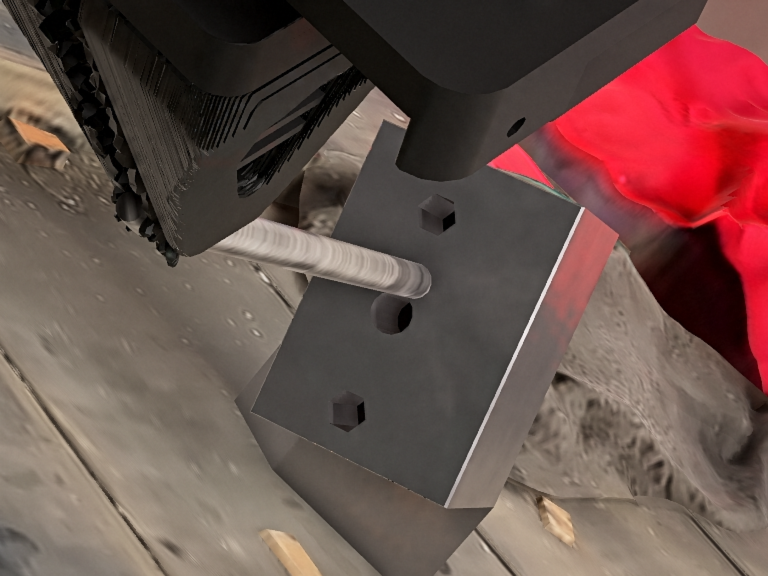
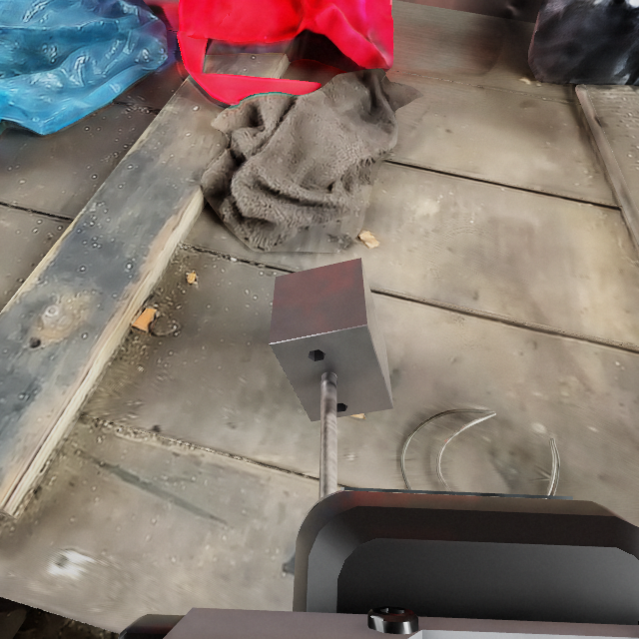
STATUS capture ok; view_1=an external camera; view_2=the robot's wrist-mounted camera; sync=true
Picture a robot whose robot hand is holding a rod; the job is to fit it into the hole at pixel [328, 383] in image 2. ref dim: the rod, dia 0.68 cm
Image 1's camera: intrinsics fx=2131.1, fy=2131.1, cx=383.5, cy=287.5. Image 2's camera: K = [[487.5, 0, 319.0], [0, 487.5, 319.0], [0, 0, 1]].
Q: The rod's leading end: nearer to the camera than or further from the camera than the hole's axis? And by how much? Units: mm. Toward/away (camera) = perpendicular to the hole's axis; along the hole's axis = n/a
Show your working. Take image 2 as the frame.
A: Image 2: leading end at x=329, y=376, hole at x=328, y=383
Image 1: leading end at x=414, y=280, hole at x=391, y=312
Let g be the gap along the axis, d the offset away from image 2's camera, and s the offset to the right in image 2
s ≈ 0.1 mm
In image 2 it looks -3.0 mm out along the axis: 0.79 g + 0.61 d = -3.0
In image 1 it looks -7.0 mm across the axis (down is positive): 0.93 d + 0.36 s = -7.0
Solving: g = 2.0 mm, d = -7.6 mm
Final answer: 7.6 mm nearer
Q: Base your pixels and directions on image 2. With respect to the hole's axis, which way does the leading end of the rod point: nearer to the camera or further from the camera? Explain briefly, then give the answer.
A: Leading end at x=329, y=376
30 mm back along its center line: x=328, y=436
If it were straight, that would be at x=330, y=435
The difference has a component of 1.8 px further from the camera
At about 1.32 px/mm, that's 1.8 / 1.32 = 1.4 mm
Its back end leans asin(1.4 / 30) = 3° that way, so its leading end points nearer to the camera
Final answer: nearer
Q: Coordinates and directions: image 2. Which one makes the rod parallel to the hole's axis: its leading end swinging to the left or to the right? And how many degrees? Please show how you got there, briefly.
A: Leading end at x=329, y=376
30 mm back along its center line: x=328, y=436
If it were straight, that would be at x=330, y=435
The difference has a component of 1.6 px to the left
At about 2.46 px/mm, that's 1.6 / 2.46 = 0.7 mm
Its back end leans asin(0.7 / 30) = 1° that way, so its leading end points to the right
Final answer: 1° left
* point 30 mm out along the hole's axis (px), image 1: x=348, y=298
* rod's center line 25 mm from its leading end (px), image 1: x=374, y=270
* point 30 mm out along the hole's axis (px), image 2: x=329, y=440
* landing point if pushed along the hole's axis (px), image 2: x=329, y=372
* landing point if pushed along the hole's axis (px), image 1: x=416, y=281
